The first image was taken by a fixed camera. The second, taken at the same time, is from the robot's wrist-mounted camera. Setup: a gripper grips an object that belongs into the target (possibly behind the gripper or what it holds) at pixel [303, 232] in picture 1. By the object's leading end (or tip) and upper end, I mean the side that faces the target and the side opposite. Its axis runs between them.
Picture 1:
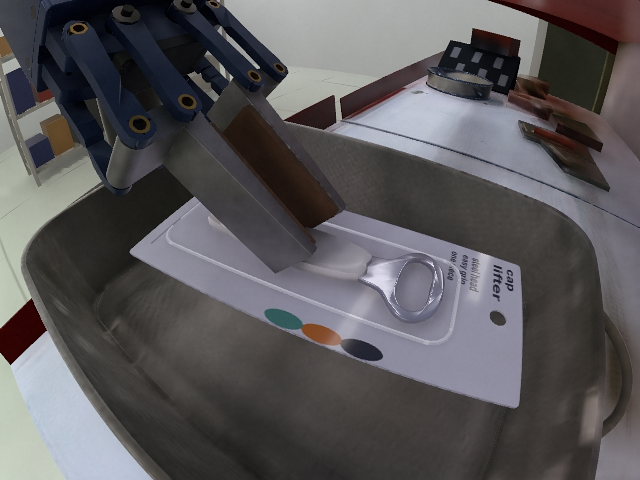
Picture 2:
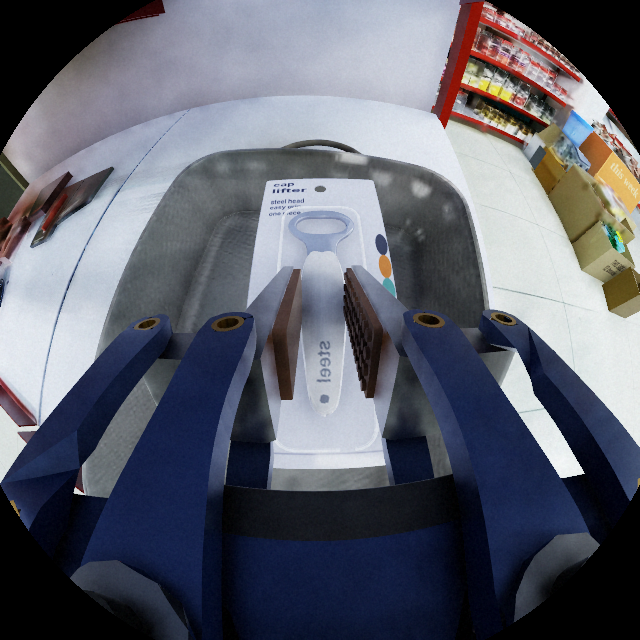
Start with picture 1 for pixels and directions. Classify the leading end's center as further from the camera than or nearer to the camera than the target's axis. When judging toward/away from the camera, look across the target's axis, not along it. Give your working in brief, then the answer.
Picture 1: leading end at [328, 263], target at [303, 232]
Picture 2: leading end at [322, 285], target at [274, 338]
Let g be the gap along the axis, d the offset away from picture 1's camera, and s the offset to the right in picture 1
s ≈ 10.7 mm
In picture 1 it looks -12.4 mm out along the axis: 0.77 g + 0.63 d - 0.03 s = -12.4
In picture 2 it looks 31.8 mm across the axis (right is positive): -0.98 d + 0.17 s = 31.8
Solving: g = 9.3 mm, d = -30.6 mm
=> Nearer

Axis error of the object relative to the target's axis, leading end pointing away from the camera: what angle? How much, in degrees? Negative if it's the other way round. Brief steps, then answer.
If it were straight, the object would be seen about 45° from end-on
It's seen about 45° from end-on
Its upper end leans 45 - 45 = 0°
=> 0

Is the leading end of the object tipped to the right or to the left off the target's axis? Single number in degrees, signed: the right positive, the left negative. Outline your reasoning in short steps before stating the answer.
Leading end at [328, 263]
10 mm back along its center line: [330, 244]
If it were straight, that would be at [329, 244]
The difference has a component of 0.7 px to the right
At about 2.69 px/mm, that's 0.7 / 2.69 = 0.3 mm
Its upper end leans asin(0.3 / 10) = 2° that way, so its leading end points to the left
=> -2

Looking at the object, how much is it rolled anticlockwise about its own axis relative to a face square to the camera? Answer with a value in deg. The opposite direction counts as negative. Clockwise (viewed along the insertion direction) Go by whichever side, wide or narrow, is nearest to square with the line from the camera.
-20

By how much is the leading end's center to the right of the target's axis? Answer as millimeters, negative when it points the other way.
10.7

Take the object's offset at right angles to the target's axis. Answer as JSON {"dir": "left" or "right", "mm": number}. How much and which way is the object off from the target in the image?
{"dir": "right", "mm": 10.7}
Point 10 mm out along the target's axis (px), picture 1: [303, 215]
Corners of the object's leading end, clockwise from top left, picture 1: [128, 253], [221, 177], [519, 267], [517, 409]
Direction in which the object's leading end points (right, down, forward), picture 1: [-0.04, 0.75, 0.66]
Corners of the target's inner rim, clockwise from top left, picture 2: [194, 155], [456, 178], [438, 601], [88, 519]
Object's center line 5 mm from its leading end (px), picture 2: [322, 280]
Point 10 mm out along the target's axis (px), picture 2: [270, 332]
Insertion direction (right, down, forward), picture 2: [0.00, 0.32, 0.95]
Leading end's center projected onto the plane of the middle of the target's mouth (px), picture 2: [322, 294]
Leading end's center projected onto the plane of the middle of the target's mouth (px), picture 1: [327, 279]
